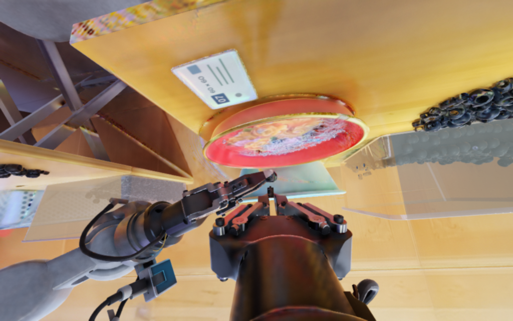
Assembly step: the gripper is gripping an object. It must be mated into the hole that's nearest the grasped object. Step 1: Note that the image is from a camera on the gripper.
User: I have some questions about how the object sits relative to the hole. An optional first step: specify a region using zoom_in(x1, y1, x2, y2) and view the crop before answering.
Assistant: zoom_in(230, 120, 330, 220)
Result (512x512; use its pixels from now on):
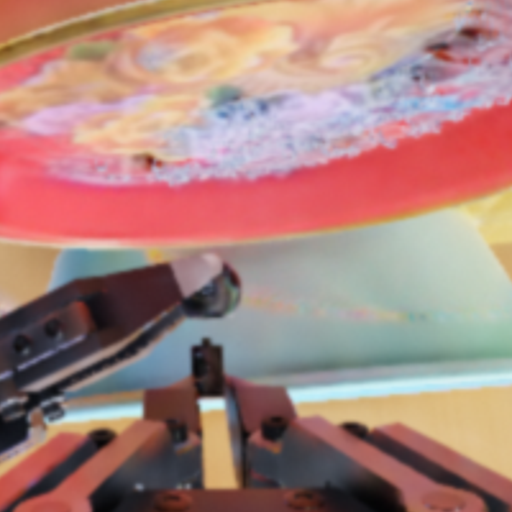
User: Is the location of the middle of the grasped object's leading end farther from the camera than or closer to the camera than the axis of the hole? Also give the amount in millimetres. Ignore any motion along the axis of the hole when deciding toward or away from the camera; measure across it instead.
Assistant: Hard to tell from this view: somewhere between 22 mm closer and 5 mm farther. I'd look again from closer, or from another side.
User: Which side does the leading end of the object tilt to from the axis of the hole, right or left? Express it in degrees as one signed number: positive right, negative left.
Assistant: 3
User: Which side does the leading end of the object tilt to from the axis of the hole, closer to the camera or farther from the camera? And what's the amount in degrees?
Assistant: farther, 3 deg
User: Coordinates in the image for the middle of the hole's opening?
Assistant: (211, 316)
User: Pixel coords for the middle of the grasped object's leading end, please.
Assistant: (206, 338)
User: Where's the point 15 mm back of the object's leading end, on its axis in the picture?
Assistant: (209, 397)
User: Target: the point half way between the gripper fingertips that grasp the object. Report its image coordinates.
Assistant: (207, 380)
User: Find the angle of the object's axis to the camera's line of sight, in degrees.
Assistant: 82 deg
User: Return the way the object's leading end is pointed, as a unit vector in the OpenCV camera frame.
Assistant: [-0.03, -0.96, 0.28]
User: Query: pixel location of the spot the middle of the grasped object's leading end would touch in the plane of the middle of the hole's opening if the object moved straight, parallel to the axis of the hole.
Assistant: (203, 314)
